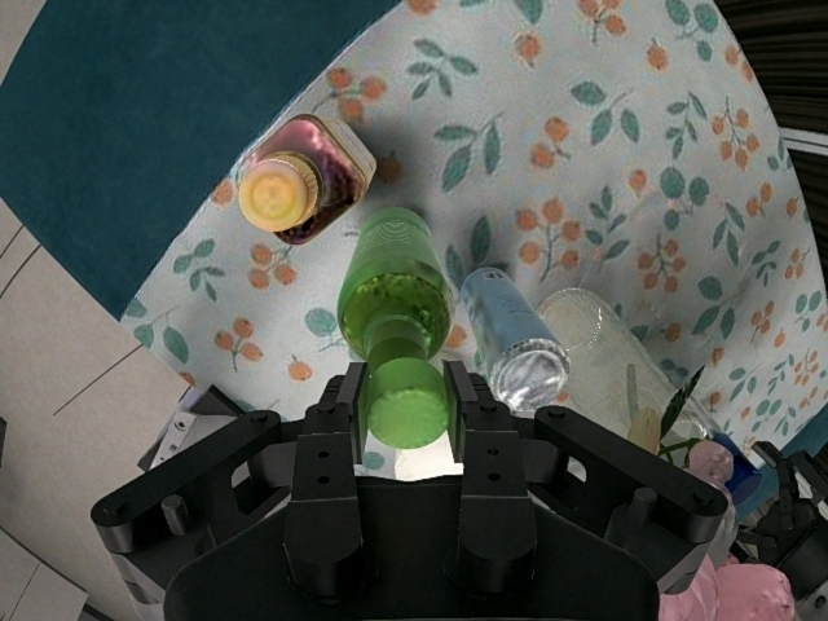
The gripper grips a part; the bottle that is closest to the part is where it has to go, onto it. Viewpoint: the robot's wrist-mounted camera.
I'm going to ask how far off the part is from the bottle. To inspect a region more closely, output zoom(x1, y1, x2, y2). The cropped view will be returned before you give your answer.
zoom(320, 270, 490, 440)
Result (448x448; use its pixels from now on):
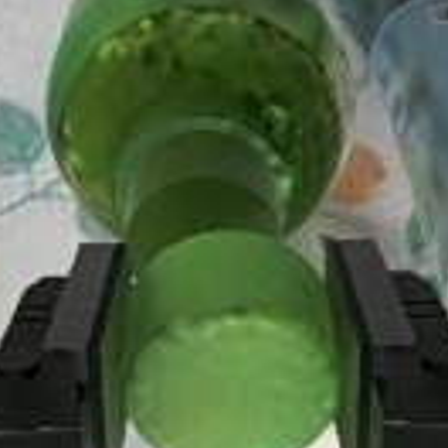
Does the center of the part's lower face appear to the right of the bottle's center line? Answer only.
Yes
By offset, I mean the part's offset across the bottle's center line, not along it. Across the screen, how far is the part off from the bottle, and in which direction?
3.2 mm to the right
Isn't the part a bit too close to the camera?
Yes
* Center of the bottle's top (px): [204, 248]
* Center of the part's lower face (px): [227, 317]
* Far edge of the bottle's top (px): [206, 315]
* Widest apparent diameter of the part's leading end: 204 px
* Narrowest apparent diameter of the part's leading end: 166 px
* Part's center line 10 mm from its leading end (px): [230, 360]
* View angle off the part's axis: 36°
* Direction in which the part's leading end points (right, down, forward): [-0.06, -0.42, 0.91]
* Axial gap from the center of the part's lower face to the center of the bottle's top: 23.4 mm
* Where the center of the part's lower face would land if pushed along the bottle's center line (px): [223, 233]
